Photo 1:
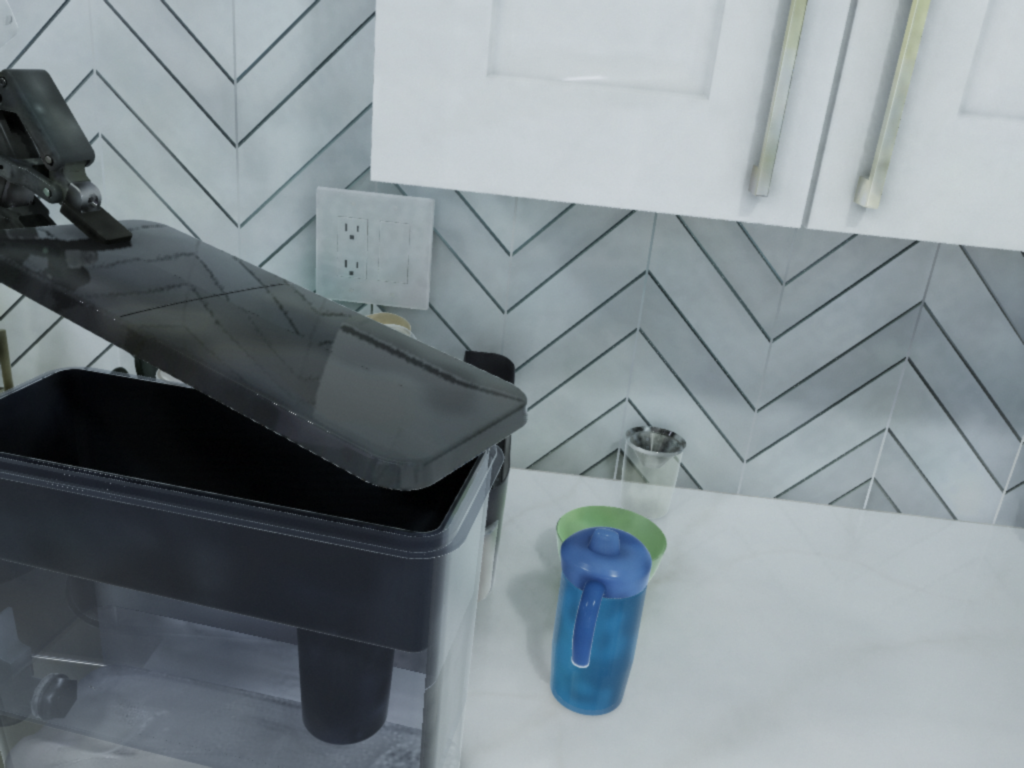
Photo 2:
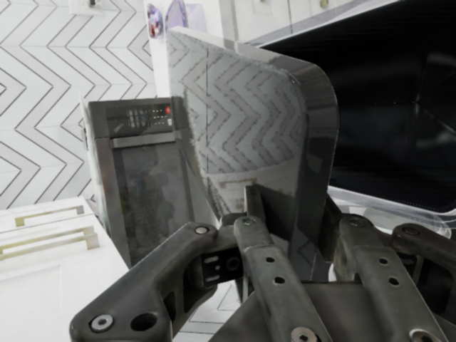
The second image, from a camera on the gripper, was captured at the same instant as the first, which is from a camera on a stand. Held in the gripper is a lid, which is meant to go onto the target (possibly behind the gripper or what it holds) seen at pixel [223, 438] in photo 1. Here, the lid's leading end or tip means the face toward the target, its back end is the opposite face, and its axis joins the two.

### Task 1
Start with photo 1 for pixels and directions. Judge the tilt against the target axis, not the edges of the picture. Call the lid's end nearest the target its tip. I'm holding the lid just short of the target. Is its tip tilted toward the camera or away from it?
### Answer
Away from the camera.

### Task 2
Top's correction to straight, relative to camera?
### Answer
4° away from the camera.

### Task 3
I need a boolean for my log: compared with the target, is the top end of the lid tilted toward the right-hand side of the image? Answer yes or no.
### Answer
yes

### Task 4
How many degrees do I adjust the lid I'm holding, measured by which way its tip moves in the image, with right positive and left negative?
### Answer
9°

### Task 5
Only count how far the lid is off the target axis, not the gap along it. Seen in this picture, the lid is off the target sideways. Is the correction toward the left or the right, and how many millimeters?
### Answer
Toward the left, 14 mm

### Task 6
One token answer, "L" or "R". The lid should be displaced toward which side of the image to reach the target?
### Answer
L

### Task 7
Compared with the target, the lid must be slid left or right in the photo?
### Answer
Left

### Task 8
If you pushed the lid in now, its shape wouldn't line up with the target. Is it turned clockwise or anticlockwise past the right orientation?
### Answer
It's turned clockwise past it.

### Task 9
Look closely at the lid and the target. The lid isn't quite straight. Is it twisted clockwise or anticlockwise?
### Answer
clockwise

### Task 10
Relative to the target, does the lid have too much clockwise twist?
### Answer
Yes.
